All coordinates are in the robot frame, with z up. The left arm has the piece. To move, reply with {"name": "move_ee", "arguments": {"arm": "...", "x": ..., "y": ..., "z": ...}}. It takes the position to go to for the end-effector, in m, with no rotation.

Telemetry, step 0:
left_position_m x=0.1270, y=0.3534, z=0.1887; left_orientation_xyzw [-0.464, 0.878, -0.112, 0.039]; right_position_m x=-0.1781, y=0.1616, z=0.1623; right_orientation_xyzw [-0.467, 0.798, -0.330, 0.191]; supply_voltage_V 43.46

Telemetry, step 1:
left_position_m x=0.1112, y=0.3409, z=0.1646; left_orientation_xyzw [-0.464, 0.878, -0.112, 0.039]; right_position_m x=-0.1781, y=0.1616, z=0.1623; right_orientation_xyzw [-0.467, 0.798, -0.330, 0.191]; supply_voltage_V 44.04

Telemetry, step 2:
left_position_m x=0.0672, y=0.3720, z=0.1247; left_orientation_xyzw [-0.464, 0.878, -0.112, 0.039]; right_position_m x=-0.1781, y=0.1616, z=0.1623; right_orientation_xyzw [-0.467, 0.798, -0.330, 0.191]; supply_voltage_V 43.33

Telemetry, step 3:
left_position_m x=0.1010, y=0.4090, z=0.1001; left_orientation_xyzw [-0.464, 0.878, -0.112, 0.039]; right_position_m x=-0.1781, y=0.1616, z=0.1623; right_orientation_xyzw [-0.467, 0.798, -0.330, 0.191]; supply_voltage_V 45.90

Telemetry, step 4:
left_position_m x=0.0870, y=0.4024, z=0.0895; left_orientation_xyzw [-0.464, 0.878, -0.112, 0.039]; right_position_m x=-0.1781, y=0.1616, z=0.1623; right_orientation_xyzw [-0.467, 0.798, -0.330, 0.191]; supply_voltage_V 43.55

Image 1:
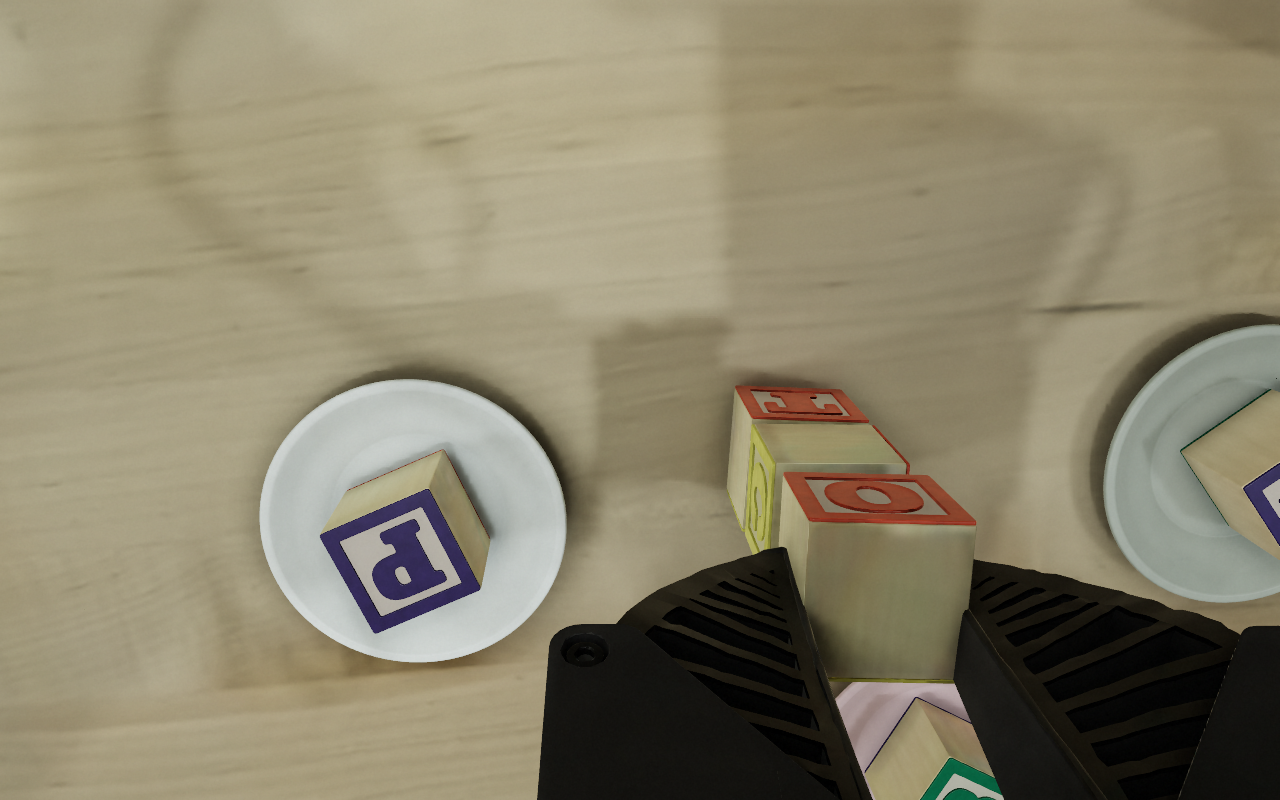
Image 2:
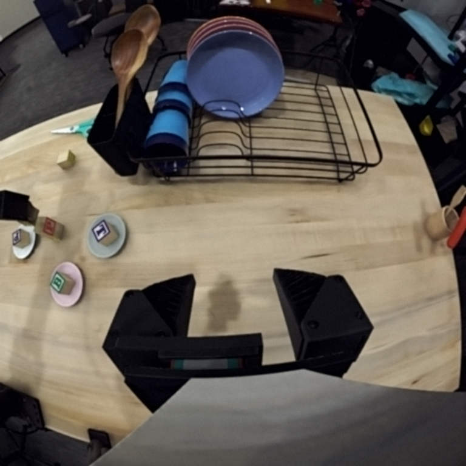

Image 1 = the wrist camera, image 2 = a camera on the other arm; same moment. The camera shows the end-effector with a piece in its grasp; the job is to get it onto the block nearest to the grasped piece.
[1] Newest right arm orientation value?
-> [-0.467, 0.798, -0.330, 0.191]

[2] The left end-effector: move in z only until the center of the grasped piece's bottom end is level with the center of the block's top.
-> {"name": "move_ee", "arguments": {"arm": "left", "x": 0.0870, "y": 0.4024, "z": 0.0704}}
